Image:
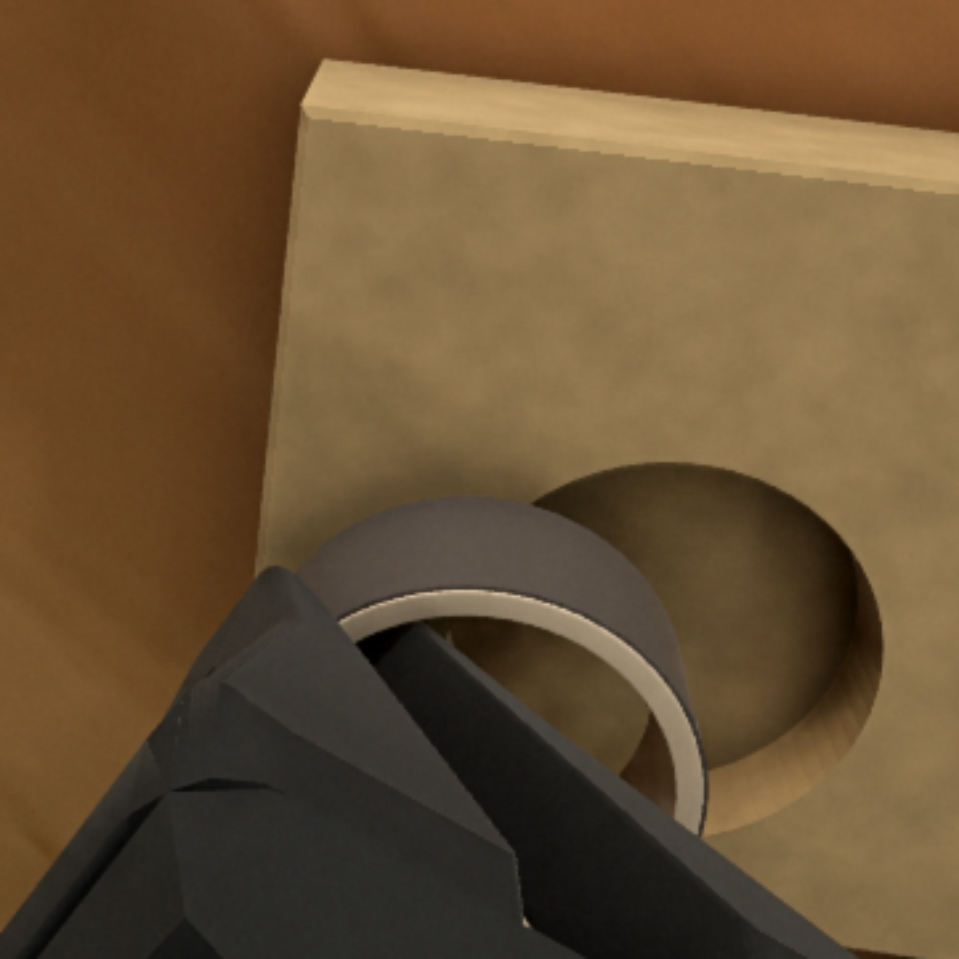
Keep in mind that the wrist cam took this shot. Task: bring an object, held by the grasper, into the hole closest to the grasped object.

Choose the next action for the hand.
Shift the object 20.4 mm to the right. Then slide it straight in.
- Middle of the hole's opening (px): (661, 658)
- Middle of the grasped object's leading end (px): (468, 683)
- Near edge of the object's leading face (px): (441, 495)
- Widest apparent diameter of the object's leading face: 424 px
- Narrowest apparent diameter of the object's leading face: 361 px
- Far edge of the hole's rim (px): (679, 839)
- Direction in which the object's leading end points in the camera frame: [0.09, -0.32, 0.94]
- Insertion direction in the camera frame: [0.08, -0.30, 0.95]
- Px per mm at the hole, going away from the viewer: 8.3
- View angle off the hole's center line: 33°
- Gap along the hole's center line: 1.8 mm
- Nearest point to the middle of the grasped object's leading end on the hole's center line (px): (664, 668)
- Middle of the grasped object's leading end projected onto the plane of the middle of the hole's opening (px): (468, 674)
